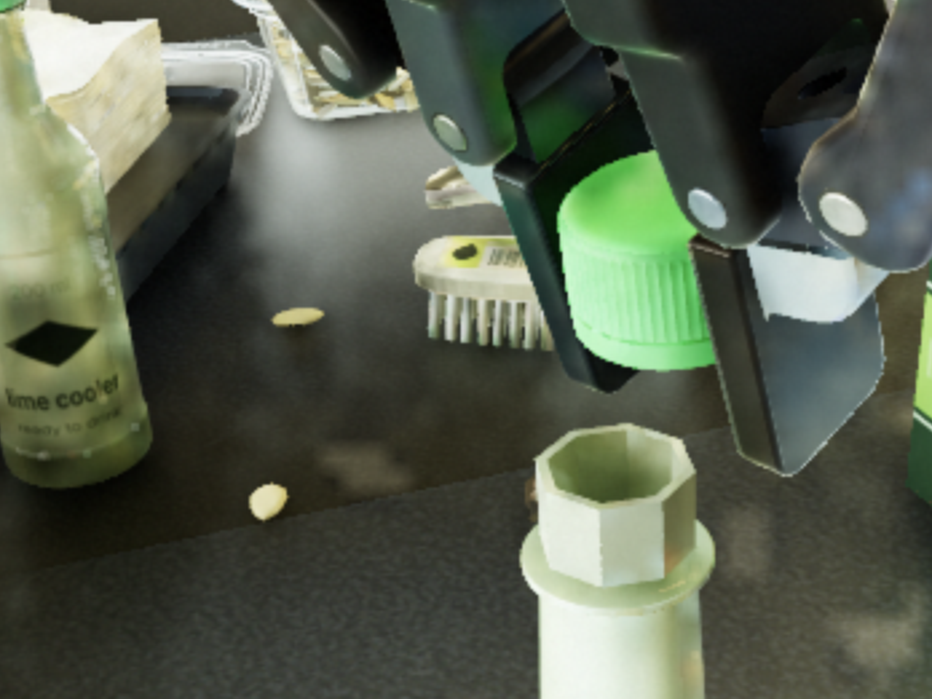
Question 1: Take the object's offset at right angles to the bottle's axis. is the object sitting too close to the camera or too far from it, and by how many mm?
too close to the camera, 2 mm
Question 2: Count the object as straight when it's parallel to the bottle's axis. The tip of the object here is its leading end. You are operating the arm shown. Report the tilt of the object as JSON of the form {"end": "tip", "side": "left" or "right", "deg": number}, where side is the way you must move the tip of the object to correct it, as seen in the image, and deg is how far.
{"end": "tip", "side": "left", "deg": 6}
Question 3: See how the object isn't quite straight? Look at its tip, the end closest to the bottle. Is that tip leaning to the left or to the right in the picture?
Right
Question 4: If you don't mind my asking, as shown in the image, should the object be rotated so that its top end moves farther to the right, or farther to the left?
Its top end should move 6° farther to the right.
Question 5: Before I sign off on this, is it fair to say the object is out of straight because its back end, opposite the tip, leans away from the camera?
No
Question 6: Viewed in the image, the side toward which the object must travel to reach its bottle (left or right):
Left
